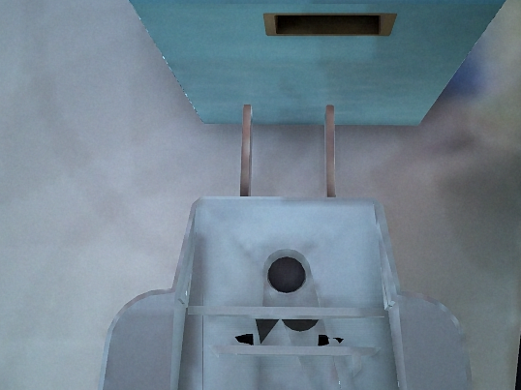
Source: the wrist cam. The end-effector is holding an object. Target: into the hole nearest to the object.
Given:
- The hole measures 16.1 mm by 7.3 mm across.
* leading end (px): (288, 111)
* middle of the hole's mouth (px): (328, 25)
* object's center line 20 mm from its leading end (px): (287, 234)
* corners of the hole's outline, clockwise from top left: (274, 15), (385, 15), (380, 34), (276, 34)
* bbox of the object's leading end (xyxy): [243, 103, 334, 119]
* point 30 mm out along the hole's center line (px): (327, 224)
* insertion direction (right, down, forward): [0.02, -0.99, 0.13]
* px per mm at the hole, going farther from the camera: 2.7
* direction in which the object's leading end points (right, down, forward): [0.02, -0.94, 0.33]
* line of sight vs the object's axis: 63°
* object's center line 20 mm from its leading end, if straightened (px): (286, 239)
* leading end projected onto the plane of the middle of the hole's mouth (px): (289, 38)
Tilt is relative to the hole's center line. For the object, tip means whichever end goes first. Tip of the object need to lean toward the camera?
Yes
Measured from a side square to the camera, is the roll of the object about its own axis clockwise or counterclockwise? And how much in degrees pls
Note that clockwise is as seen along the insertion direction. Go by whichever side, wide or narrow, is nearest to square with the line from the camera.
0°
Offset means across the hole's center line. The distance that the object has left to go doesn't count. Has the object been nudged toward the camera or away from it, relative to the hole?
Away from it
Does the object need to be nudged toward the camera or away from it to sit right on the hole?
Toward it
